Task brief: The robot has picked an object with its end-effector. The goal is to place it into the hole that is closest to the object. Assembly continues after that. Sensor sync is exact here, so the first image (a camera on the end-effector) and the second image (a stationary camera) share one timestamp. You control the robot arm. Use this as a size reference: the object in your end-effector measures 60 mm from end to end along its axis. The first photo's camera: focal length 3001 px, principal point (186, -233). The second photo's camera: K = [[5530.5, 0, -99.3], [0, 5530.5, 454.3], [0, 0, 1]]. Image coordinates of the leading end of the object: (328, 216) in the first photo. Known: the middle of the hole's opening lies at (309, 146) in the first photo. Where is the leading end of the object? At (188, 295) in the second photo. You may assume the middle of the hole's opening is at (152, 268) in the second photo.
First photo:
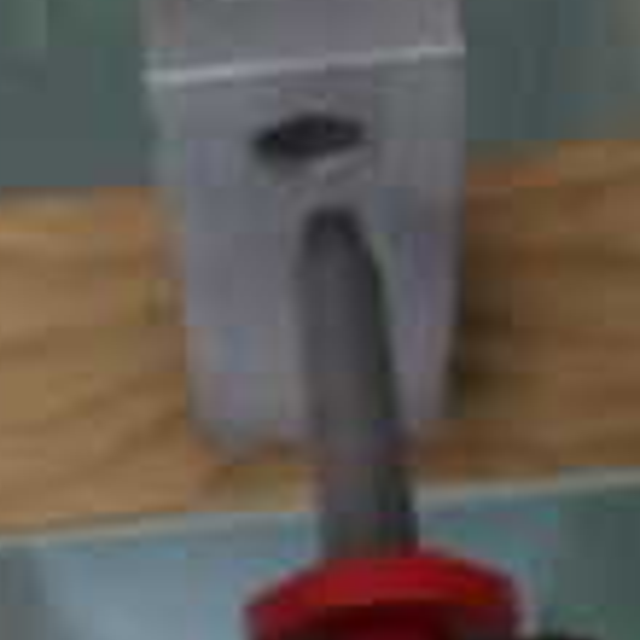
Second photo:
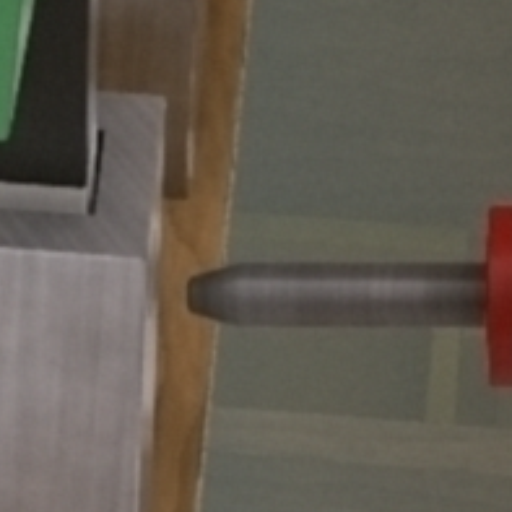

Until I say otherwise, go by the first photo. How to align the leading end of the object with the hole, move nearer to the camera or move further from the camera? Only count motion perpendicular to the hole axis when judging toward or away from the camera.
Nearer
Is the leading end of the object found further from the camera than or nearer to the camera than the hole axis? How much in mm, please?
Further, 4.1 mm
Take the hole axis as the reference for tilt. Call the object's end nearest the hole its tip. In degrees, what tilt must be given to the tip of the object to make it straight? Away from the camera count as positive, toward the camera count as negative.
-6.7°
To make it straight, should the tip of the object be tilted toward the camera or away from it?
The tip should be tilted 6.7° toward the camera.
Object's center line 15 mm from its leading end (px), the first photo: (354, 426)
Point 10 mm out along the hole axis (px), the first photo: (326, 290)
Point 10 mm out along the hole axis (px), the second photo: (264, 277)
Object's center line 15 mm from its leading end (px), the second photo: (355, 295)
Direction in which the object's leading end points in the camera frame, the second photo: [-0.99, 0.00, 0.17]
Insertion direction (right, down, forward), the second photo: [-0.99, -0.08, 0.08]
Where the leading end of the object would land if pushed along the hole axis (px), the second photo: (151, 292)
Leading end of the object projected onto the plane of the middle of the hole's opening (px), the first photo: (323, 170)
